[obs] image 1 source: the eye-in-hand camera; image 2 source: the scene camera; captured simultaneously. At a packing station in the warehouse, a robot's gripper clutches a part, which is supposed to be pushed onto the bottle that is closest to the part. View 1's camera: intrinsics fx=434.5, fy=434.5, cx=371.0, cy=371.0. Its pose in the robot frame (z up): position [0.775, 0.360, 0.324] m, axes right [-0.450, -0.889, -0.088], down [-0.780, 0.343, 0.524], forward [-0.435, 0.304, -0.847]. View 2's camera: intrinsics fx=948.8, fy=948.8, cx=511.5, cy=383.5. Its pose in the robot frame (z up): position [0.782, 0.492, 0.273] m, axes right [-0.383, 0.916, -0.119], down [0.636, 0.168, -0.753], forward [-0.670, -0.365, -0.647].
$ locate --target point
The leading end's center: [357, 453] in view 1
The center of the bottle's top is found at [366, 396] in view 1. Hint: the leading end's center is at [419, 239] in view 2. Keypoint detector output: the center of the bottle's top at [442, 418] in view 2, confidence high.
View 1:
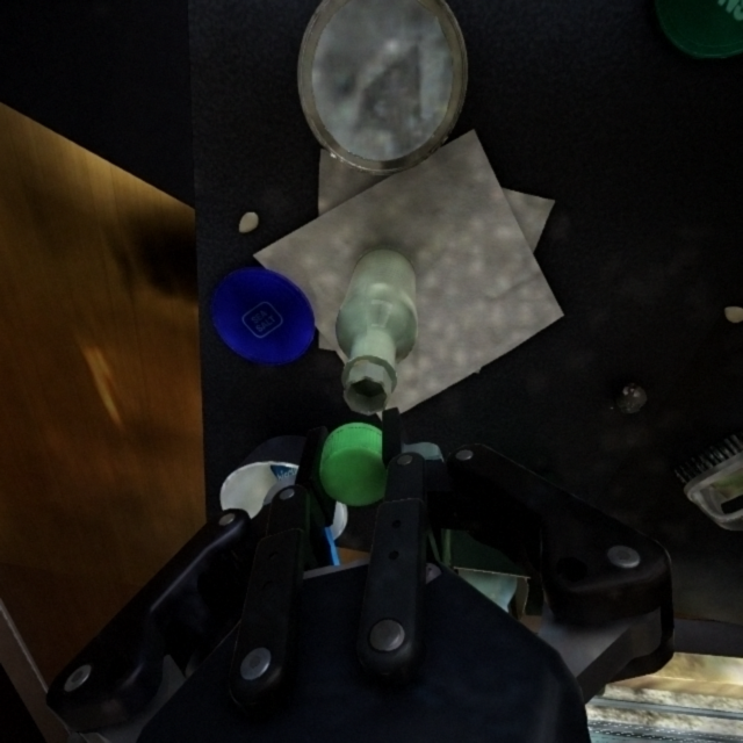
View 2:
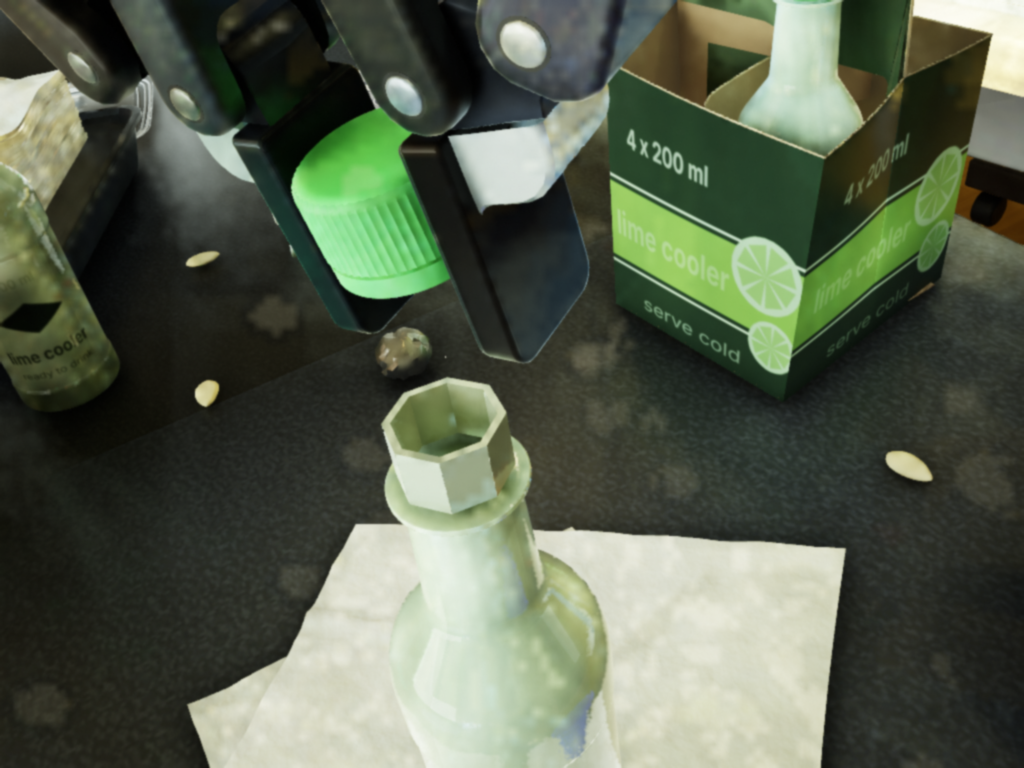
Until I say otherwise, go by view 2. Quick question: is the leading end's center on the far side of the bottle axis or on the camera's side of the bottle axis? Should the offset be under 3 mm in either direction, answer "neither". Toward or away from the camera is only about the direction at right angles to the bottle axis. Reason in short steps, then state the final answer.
View 2: leading end at [419, 239], bottle at [442, 418]
View 1: leading end at [357, 453], bottle at [366, 396]
Let g be the gap along the axis, d the offset away from view 2's camera, and s the offset to the right in view 2
s ≈ 2.4 mm
In view 2 it looks 26.1 mm out along the axis: 0.75 g + 0.66 d - 0.01 s = 26.1
In view 1 it looks 0.2 mm across the axis (right is positive): 0.93 d - 0.36 s = 0.2
Solving: g = 33.8 mm, d = 1.1 mm
Final answer: neither
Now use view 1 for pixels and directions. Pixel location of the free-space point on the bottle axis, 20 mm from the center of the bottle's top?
[361, 424]
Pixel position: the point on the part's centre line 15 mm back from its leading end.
[356, 476]
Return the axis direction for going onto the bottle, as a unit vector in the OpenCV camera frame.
[0.09, -0.52, 0.85]
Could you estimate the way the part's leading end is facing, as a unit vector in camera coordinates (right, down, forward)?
[-0.01, -0.37, 0.93]
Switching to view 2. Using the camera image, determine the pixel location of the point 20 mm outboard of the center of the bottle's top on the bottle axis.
[421, 323]
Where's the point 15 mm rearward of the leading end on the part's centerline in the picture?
[377, 151]
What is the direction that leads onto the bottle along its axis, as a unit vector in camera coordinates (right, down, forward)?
[0.12, 0.75, 0.65]
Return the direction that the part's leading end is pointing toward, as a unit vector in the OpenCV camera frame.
[0.31, 0.69, 0.65]
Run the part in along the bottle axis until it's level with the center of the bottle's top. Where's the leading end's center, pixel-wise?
[455, 410]
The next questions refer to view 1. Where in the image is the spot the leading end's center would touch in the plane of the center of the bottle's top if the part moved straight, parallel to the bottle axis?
[366, 401]
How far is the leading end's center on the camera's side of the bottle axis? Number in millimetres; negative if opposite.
-2.7
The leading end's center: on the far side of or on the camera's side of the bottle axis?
Far side
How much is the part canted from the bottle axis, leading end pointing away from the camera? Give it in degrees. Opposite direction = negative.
11
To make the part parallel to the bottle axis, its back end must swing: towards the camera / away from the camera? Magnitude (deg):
Away, 11°
